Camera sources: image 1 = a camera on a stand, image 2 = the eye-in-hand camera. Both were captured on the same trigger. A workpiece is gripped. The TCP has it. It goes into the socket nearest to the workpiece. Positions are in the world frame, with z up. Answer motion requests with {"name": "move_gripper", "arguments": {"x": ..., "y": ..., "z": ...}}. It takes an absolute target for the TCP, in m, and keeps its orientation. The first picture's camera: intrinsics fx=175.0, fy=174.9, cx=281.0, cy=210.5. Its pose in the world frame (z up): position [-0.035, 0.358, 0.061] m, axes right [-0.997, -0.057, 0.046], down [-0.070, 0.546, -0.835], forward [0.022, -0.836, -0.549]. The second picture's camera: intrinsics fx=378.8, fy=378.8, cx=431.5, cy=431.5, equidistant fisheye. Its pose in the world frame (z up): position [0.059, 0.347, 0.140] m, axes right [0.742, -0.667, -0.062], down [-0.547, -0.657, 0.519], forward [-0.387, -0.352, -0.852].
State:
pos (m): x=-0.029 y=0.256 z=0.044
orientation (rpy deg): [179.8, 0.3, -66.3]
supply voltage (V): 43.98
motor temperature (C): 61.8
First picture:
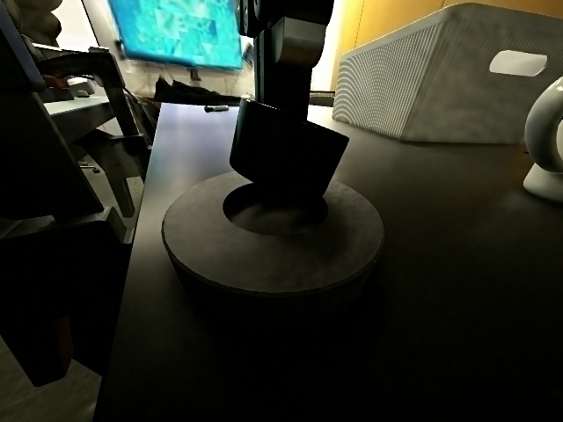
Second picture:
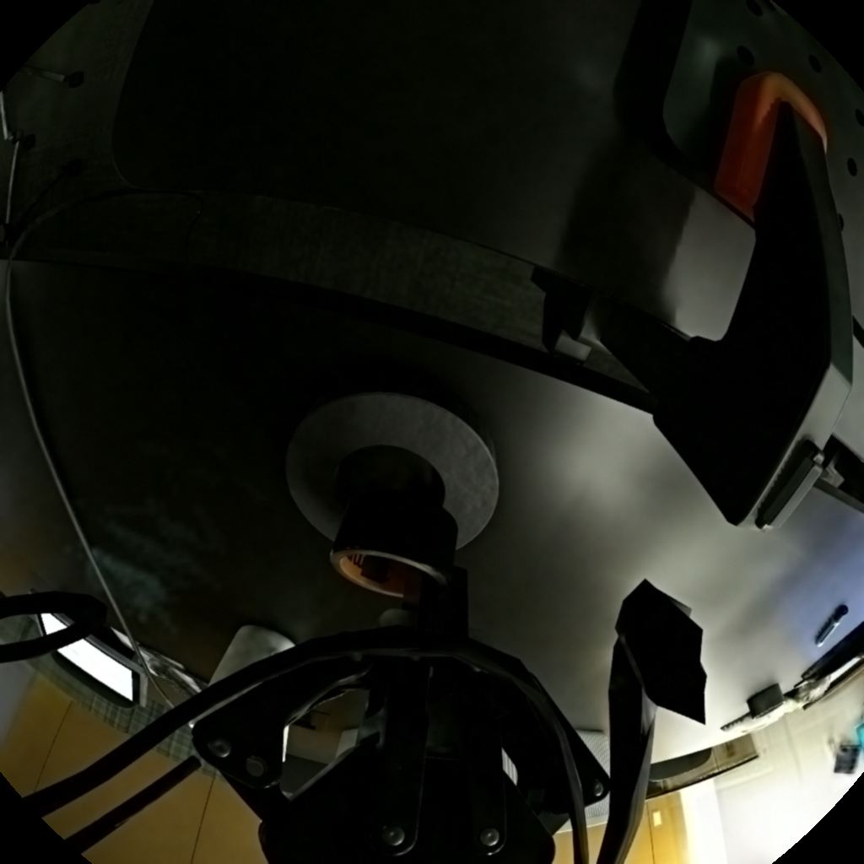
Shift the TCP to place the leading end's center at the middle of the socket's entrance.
{"name": "move_gripper", "arguments": {"x": -0.029, "y": 0.266, "z": 0.035}}
